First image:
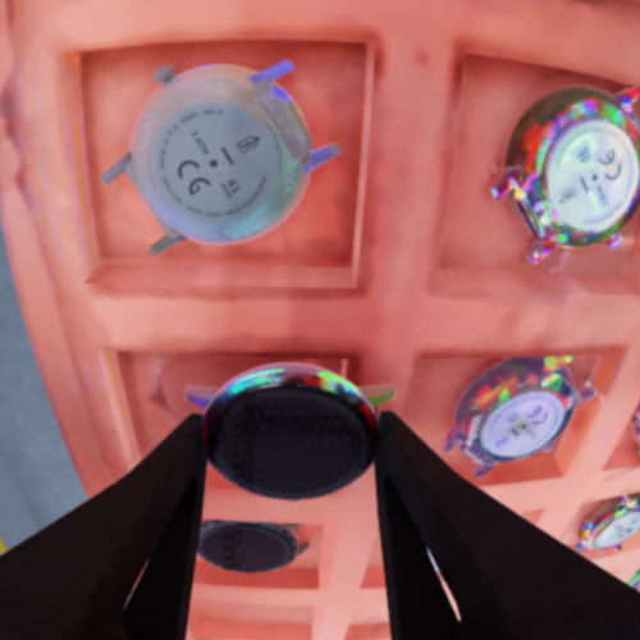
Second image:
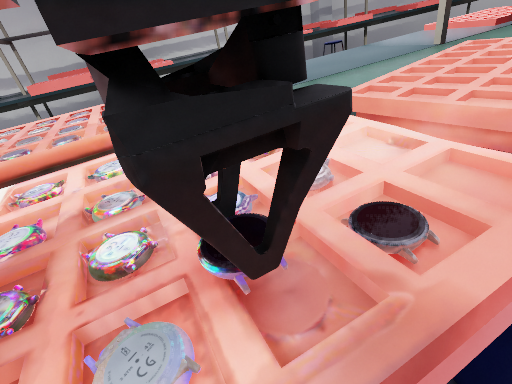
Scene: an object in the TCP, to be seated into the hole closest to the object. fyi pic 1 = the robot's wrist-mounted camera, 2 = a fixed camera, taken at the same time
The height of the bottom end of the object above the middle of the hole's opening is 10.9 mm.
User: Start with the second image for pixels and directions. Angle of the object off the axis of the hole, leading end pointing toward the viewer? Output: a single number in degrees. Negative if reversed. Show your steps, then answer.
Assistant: Leading end at (242, 252)
10 mm back along its center line: (238, 238)
If it were straight, that would be at (238, 238)
The difference has a component of 0.1 px toward the viewer
At about 1.29 px/mm, that's 0.1 / 1.29 = 0.1 mm
Its rear end leans asin(0.1 / 10) = 1° that way, so its leading end points away from the viewer
=> -1
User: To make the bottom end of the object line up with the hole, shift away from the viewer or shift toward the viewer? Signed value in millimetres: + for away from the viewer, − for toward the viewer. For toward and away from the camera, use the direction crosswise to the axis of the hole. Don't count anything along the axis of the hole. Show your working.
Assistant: The second image: leading end at (242, 252), hole at (292, 276)
The first image: leading end at (291, 418), hole at (223, 431)
Let g be the gap along the axis, d the offset away from the second image's camera, and s the offset to the right in the second image
s ≈ -22.4 mm
In the second image it looks 14.8 mm out along the axis: 0.66 g + 0.75 d + 0.09 s = 14.8
In the first image it looks 16.0 mm across the axis (right is positive): 0.99 d - 0.15 s = 16.0
Solving: g = 11.0 mm, d = 12.8 mm
=> -12.8
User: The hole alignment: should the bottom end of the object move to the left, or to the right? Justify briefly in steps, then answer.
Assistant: Leading end at (242, 252), hole at (292, 276)
Gap along the axis ≈ 10.9 mm
Pushed straight in, it lands at (246, 267)
Its miss has a component of 43.0 px to the left
Scale that way ≈ 1.92 px/mm
Offset = 43.0 / 1.92 = 22.4 mm
=> Right
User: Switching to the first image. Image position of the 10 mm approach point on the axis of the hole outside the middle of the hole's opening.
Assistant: (218, 455)
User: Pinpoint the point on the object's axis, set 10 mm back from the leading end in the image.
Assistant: (289, 446)
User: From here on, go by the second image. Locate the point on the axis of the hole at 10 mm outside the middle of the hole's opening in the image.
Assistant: (290, 262)
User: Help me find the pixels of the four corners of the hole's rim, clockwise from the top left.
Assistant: (217, 261), (299, 221), (390, 296), (281, 370)
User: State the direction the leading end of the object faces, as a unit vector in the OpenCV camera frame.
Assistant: [0.19, 0.83, 0.52]
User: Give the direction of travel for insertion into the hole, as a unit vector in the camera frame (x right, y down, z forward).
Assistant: [0.17, 0.84, 0.51]
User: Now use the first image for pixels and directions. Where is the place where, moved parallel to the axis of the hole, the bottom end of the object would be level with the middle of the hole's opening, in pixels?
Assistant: (292, 391)
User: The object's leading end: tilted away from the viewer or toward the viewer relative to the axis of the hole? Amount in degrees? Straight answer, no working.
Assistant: Away, 1 deg
